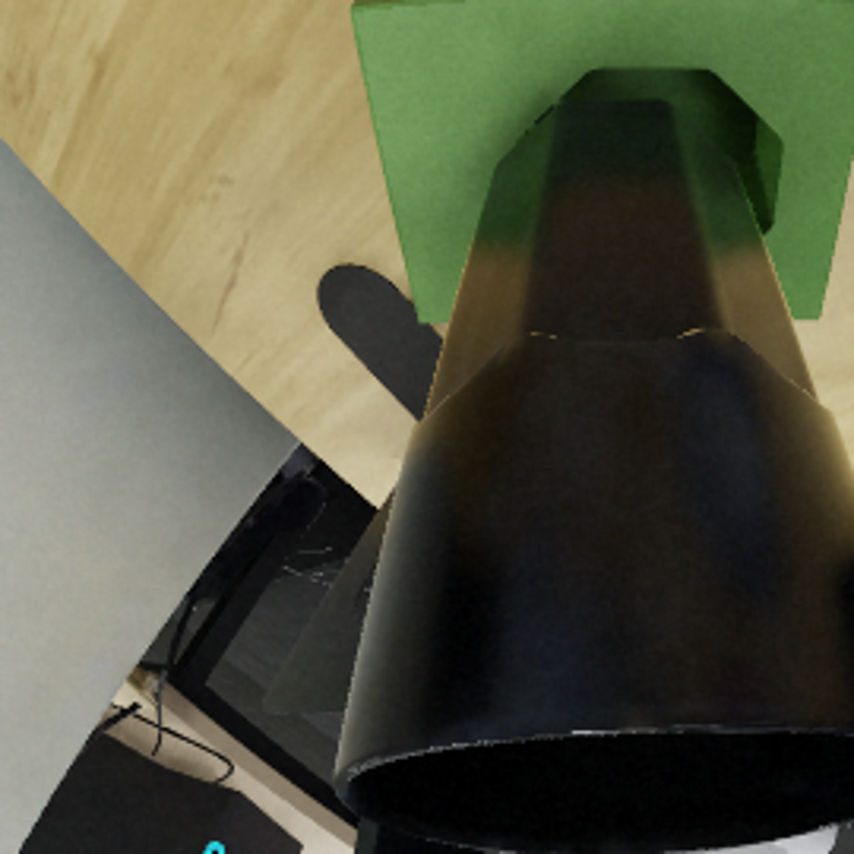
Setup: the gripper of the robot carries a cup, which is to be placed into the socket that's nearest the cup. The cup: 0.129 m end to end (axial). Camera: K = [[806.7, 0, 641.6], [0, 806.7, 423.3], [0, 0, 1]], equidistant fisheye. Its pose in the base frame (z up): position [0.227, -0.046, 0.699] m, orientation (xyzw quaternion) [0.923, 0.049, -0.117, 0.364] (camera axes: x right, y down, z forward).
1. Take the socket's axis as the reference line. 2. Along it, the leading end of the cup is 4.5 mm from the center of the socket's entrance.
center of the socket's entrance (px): (649, 184)
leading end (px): (614, 198)
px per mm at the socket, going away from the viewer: 3.6
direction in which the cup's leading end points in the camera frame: [-0.05, -0.78, 0.63]
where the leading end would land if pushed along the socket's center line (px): (614, 188)
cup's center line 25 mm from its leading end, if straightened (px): (613, 268)

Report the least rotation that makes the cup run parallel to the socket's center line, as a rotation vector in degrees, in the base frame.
[-1, -2, 0]

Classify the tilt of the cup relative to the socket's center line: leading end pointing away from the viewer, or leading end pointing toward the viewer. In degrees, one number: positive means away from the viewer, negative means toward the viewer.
-1

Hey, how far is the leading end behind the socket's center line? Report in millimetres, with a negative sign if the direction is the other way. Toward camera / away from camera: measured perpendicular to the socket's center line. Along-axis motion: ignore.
0.9

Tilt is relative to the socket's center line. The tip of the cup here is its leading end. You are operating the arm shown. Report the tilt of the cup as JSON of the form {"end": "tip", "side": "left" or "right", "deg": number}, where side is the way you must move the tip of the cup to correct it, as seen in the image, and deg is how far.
{"end": "tip", "side": "right", "deg": 2}

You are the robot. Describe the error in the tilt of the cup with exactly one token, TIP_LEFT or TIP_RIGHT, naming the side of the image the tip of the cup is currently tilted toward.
TIP_LEFT

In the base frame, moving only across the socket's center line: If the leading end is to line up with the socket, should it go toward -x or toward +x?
+x

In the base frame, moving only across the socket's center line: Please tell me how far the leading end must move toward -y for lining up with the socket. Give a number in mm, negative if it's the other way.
-0.9

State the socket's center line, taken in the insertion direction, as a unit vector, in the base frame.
[-0.26, 0.13, -0.96]
